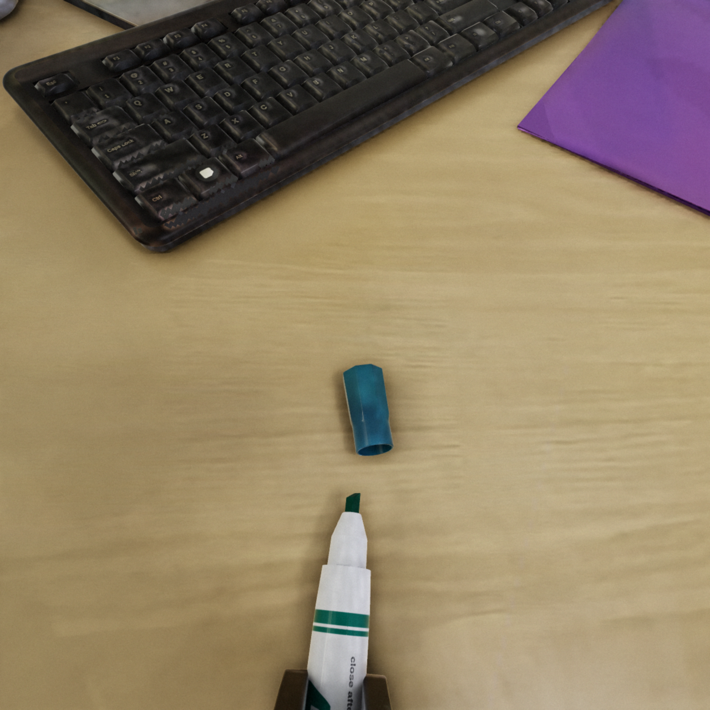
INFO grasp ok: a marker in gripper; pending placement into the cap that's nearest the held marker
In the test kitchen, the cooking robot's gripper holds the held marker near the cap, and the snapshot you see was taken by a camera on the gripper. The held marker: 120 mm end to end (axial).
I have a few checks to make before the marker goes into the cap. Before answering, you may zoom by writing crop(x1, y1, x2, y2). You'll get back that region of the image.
crop(230, 400, 400, 570)
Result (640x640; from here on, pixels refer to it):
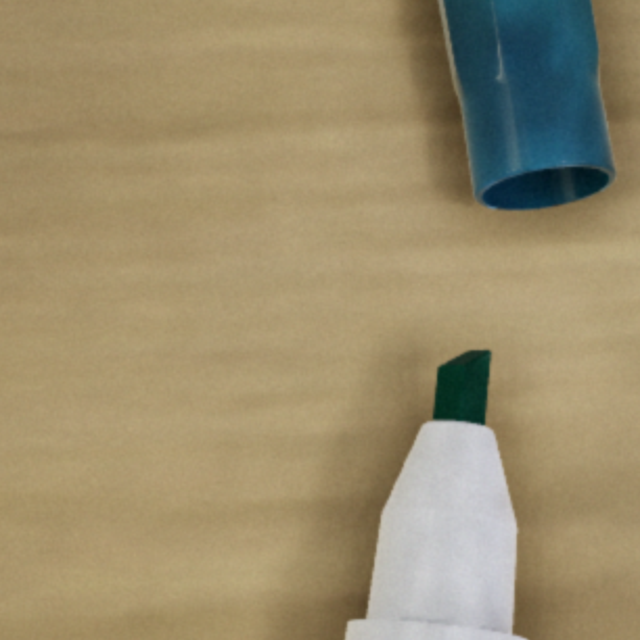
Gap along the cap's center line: 15.7 mm
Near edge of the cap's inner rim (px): (544, 169)
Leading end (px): (471, 346)
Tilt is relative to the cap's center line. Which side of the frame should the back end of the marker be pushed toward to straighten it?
Right
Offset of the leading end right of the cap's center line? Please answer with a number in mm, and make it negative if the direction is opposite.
-9.4
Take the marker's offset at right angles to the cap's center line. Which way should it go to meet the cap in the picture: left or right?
Right
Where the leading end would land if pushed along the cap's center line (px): (448, 184)
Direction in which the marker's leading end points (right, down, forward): [0.10, -0.86, 0.49]
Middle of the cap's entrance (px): (545, 188)
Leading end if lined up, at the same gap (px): (572, 344)
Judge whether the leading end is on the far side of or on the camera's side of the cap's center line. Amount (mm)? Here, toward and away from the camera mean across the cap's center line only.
6.3 mm to the camera's side
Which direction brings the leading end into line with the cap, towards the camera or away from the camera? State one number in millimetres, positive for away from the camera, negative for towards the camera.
6.3
